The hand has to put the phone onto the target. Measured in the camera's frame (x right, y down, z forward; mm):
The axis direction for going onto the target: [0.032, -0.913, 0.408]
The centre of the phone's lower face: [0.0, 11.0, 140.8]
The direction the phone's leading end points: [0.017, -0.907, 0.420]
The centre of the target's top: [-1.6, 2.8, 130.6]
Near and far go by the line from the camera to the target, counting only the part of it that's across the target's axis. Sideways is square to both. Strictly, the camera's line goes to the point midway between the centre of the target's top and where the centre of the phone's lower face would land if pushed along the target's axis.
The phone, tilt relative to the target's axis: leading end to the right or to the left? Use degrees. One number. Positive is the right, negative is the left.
-1

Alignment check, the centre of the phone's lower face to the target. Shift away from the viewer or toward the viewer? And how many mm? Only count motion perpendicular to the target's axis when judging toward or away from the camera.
Toward, 12.7 mm

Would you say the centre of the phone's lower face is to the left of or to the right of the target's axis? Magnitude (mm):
Right, 2.0 mm

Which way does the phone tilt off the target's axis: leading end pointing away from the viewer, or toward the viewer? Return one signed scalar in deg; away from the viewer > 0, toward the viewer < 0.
+1
